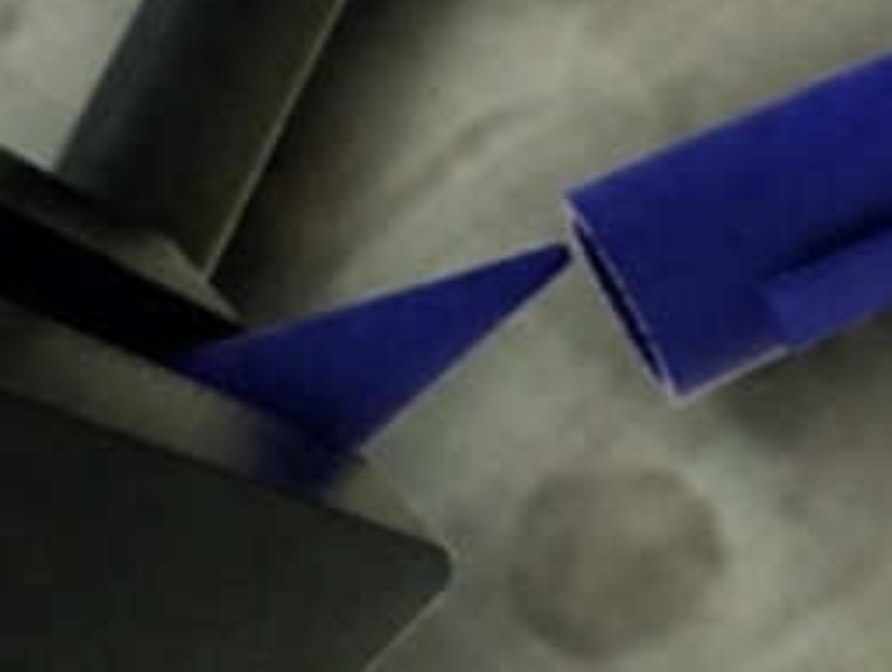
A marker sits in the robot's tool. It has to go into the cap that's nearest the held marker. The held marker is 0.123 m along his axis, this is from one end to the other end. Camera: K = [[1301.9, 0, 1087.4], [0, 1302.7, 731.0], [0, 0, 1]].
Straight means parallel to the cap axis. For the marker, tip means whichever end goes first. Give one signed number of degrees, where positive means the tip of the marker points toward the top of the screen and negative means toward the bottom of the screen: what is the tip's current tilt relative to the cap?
4

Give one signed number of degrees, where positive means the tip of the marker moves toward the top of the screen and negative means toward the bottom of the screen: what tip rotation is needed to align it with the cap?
-4

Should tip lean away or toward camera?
toward

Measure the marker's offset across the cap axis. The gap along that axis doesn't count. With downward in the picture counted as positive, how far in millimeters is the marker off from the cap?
-3.3 mm

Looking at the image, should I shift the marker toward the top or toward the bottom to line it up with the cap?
Shift it toward the bottom of the image.

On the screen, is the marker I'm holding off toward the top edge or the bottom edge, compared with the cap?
top
